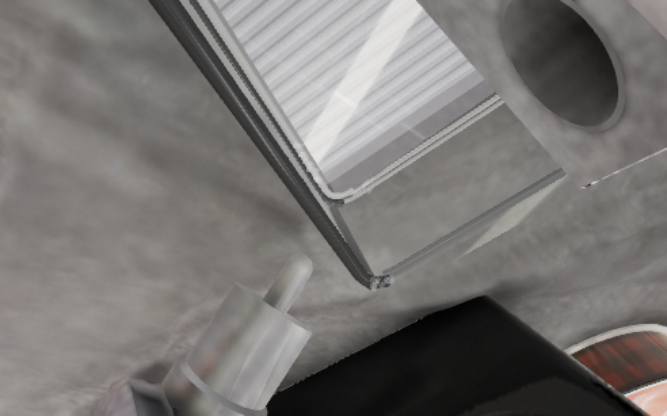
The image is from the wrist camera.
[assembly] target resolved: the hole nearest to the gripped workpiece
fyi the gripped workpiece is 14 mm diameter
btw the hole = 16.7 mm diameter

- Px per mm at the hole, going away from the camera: 5.1
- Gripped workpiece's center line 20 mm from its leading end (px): (225, 381)
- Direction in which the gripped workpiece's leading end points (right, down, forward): [0.54, -0.84, 0.03]
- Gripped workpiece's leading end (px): (306, 255)
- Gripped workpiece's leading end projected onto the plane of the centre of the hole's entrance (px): (558, 69)

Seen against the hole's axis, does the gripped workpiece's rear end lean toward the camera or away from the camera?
Toward

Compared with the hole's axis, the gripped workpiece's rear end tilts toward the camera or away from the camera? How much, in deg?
Toward, 18 degrees

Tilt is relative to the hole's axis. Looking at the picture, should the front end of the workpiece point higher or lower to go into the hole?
lower
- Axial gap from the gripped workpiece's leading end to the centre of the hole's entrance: 35 mm
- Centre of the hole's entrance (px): (554, 64)

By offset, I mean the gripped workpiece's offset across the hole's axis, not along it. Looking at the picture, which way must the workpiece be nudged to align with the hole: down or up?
Up

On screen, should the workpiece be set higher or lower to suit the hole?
higher
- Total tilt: 27 degrees
